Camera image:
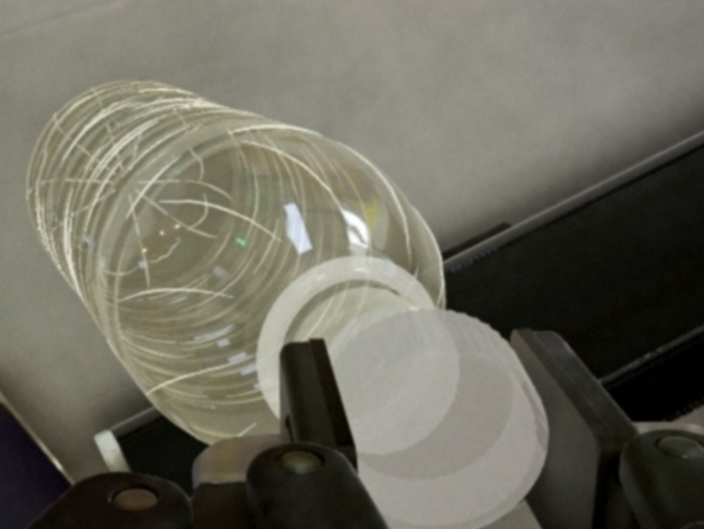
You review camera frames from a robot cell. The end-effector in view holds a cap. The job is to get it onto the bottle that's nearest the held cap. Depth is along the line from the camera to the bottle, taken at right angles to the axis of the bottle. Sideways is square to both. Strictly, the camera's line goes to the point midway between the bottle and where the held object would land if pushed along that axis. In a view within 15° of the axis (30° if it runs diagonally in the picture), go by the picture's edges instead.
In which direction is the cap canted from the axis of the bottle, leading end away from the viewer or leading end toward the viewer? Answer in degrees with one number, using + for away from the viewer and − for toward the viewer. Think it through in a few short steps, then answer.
Leading end at (422, 401)
10 mm back along its center line: (436, 436)
If it were straight, that would be at (456, 427)
The difference has a component of 8.4 px toward the viewer
At about 6.26 px/mm, that's 8.4 / 6.26 = 1.3 mm
Its back end leans asin(1.3 / 10) = 7° that way, so its leading end points away from the viewer
Final answer: +7

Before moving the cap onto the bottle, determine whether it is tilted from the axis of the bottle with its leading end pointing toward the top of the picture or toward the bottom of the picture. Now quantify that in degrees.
Up, 15°

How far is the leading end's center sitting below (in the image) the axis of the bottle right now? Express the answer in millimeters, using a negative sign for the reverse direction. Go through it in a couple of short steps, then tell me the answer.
Leading end at (422, 401), bottle at (388, 381)
Gap along the axis ≈ 10.6 mm
Pushed straight on, it lands at (390, 377)
Its miss has a component of 3.7 px toward the top of the picture
Scale that way ≈ 6.62 px/mm
Offset = 3.7 / 6.62 = 0.6 mm
Final answer: -0.6

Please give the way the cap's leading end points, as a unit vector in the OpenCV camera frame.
[0.00, -0.37, 0.93]

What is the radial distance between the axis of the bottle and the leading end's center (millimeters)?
0.6 mm
